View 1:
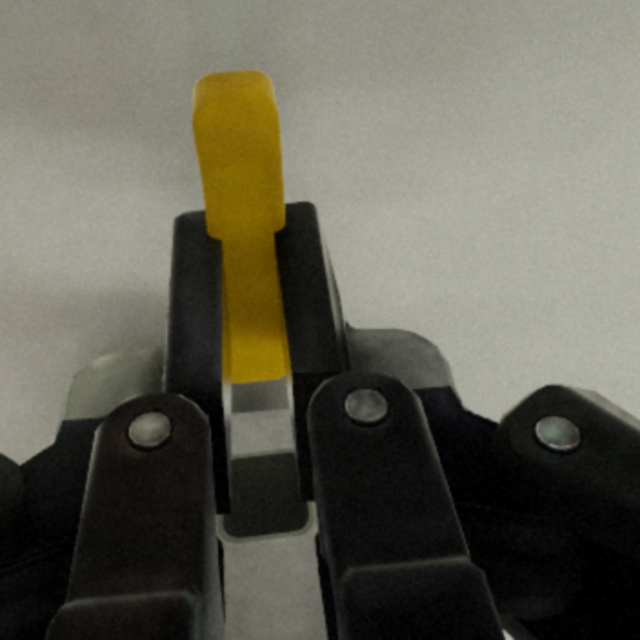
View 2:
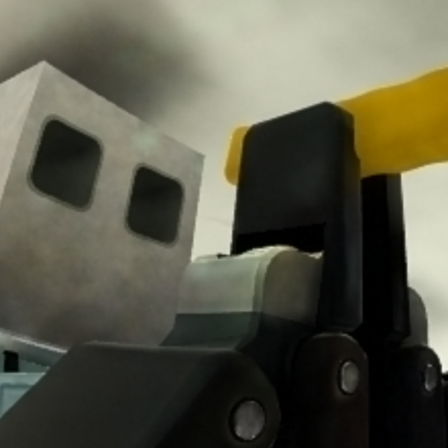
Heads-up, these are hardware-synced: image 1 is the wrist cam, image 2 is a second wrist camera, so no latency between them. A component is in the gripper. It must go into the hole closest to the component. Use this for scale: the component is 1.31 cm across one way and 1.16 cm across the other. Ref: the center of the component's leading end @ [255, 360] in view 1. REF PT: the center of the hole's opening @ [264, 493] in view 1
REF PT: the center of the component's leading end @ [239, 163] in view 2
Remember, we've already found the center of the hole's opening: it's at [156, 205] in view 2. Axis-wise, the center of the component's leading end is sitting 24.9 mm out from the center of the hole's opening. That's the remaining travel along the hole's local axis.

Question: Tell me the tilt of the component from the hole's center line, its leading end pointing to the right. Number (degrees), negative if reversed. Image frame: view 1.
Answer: 1
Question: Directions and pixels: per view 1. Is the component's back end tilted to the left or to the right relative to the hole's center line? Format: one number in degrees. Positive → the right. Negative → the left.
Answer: -1
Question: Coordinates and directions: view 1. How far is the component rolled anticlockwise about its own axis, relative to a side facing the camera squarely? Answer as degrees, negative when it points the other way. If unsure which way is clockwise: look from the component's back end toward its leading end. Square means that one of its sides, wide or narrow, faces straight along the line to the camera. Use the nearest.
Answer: -2
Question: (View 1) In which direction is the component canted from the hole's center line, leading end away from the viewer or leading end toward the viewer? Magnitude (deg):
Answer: Away, 3°
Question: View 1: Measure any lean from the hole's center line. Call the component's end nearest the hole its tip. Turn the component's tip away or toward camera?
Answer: toward
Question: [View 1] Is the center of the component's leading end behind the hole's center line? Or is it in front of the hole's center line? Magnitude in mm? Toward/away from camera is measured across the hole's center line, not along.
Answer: Behind, 6 mm
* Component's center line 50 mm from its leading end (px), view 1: [232, 100]
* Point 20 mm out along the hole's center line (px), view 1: [259, 410]
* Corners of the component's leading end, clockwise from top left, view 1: [225, 336], [284, 331], [288, 386], [225, 390]
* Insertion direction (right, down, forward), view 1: [0.03, 0.87, 0.50]
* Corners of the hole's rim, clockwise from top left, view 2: [137, 161], [184, 184], [174, 247], [124, 228]
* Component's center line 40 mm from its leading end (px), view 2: [417, 123]
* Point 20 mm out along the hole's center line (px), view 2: [219, 194]
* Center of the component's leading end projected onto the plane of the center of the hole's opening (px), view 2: [160, 181]
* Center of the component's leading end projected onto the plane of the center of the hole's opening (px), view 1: [262, 463]
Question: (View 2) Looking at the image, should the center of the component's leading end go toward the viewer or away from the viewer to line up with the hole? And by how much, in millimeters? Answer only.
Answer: Toward, 3 mm
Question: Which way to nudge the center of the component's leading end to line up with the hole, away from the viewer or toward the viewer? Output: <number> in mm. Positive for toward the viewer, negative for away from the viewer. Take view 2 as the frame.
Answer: 3
